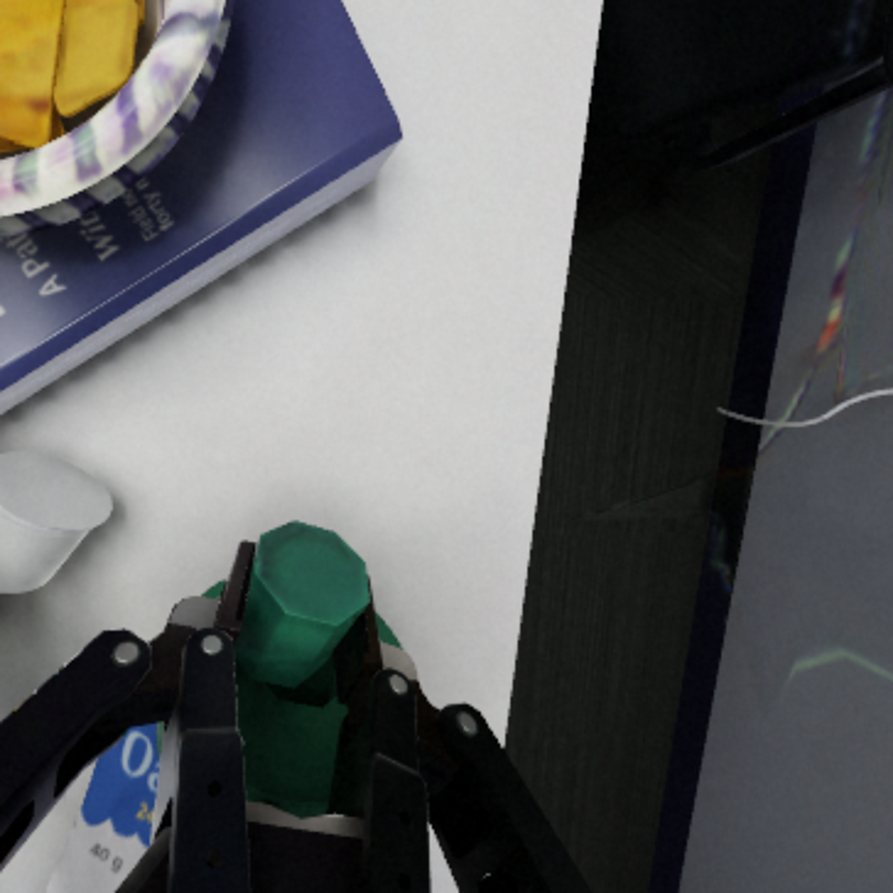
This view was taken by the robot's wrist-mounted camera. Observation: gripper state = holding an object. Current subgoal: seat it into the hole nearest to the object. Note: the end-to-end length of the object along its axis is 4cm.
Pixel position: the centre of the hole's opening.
[301, 655]
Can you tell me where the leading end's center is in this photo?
[278, 632]
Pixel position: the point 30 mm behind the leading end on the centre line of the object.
[303, 583]
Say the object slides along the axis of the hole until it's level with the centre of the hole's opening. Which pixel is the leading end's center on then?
[271, 651]
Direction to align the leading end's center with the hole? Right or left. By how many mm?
Right, 11.2 mm
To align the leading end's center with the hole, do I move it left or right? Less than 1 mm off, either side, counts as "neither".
Right
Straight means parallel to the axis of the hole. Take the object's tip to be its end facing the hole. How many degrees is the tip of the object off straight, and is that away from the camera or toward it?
8°, away from the camera
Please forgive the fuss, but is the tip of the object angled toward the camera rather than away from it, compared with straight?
No
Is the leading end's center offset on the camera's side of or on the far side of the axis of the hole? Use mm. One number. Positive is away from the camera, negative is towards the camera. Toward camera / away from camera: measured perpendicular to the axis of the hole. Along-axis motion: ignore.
-4.1
